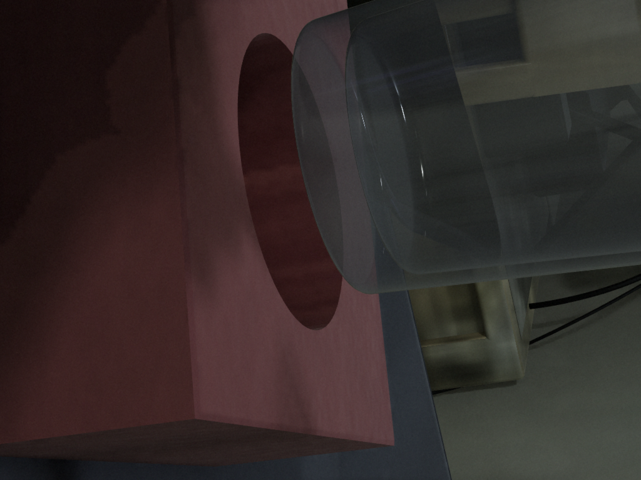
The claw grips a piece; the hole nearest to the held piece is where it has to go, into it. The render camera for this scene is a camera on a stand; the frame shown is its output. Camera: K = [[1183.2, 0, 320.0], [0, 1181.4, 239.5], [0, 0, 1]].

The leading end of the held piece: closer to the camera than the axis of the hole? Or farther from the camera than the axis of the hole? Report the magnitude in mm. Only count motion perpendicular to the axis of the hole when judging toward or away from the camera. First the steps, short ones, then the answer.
Leading end at [337, 159], hole at [296, 181]
Gap along the axis ≈ 8.7 mm
Pushed straight in, it lands at [301, 165]
Its miss has a component of 8.5 px farther from the camera
Scale that way ≈ 1.28 px/mm
Offset = 8.5 / 1.28 = 6.6 mm
=> farther, 6.6 mm
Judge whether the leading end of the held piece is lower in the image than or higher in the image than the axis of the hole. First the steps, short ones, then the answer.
Leading end at [337, 159], hole at [296, 181]
Gap along the axis ≈ 8.7 mm
Pushed straight in, it lands at [301, 165]
Its miss has a component of 14.5 px up in the image
Scale that way ≈ 4.34 px/mm
Offset = 14.5 / 4.34 = 3.3 mm
=> higher
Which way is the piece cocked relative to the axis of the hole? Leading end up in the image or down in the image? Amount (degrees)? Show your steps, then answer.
Leading end at [337, 159]
50 mm back along its center line: [553, 113]
If it were straight, that would be at [553, 117]
The difference has a component of 4.0 px up in the image
At about 4.57 px/mm, that's 4.0 / 4.57 = 0.9 mm
Its back end leans asin(0.9 / 50) = 1° that way, so its leading end points down in the image
=> down, 1 deg
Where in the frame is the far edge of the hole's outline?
[335, 173]
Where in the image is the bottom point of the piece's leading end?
[364, 292]
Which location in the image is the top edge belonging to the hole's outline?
[267, 33]
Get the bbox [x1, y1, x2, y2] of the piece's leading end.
[287, 23, 378, 294]
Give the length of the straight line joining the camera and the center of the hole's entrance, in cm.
27.0 cm
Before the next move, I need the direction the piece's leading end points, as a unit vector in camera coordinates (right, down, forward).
[-0.94, 0.18, 0.29]
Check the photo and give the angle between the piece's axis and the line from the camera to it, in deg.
75 deg
